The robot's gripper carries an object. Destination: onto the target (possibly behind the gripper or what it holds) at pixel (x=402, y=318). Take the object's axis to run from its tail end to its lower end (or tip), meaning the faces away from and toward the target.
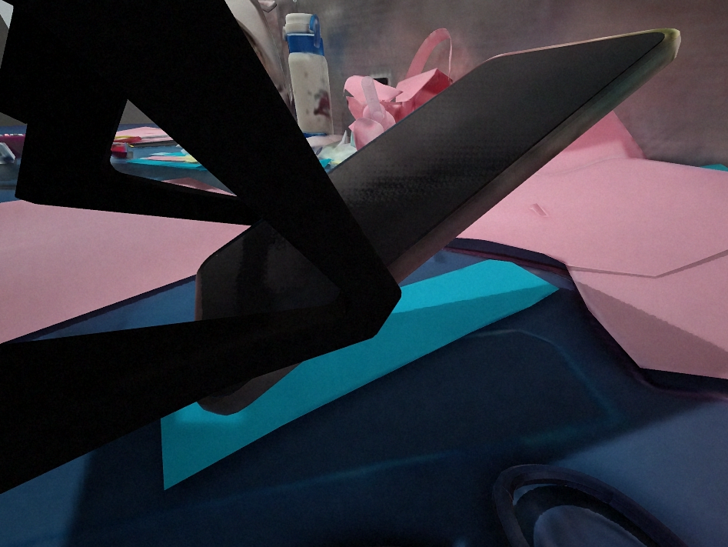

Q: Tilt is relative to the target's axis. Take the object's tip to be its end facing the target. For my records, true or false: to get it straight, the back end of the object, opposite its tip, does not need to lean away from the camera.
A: False
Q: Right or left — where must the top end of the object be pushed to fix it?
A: It must be pushed to the right.
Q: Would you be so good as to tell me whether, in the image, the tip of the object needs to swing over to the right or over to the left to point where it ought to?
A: It needs to swing 22° over to the left.
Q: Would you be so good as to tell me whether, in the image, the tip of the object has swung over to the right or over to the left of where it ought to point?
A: It has swung 22° over to the right.
